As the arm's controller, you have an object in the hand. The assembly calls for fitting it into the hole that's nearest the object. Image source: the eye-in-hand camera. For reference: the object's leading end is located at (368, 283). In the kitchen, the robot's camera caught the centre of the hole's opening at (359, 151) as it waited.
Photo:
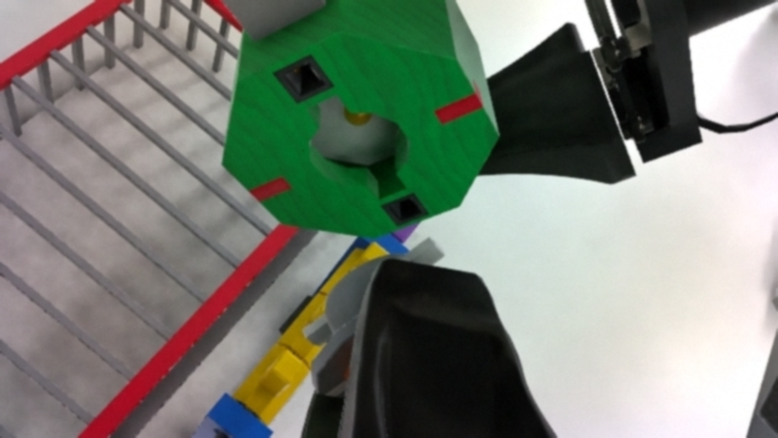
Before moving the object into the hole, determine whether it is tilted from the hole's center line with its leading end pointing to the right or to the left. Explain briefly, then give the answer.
Leading end at (368, 283)
10 mm back along its center line: (390, 320)
If it were straight, that would be at (370, 322)
The difference has a component of 19.8 px to the right
At about 4.7 px/mm, that's 19.8 / 4.7 = 4.2 mm
Its rear end leans asin(4.2 / 10) = 25° that way, so its leading end points to the left
Final answer: Left

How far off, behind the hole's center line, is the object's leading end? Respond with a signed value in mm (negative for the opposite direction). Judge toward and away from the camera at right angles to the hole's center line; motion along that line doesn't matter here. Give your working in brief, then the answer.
Leading end at (368, 283), hole at (359, 151)
Gap along the axis ≈ 39.8 mm
Pushed straight in, it lands at (362, 157)
Its miss has a component of 6.2 px away from the viewer
Scale that way ≈ 2.83 px/mm
Offset = 6.2 / 2.83 = 2.2 mm
Final answer: 2.2

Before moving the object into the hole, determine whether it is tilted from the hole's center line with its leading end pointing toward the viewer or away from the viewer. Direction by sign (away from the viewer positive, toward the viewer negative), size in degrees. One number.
-9
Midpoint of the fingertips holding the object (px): (395, 337)
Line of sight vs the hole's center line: 44 degrees
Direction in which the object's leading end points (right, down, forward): [-0.47, -0.75, 0.47]
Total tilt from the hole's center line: 26 degrees
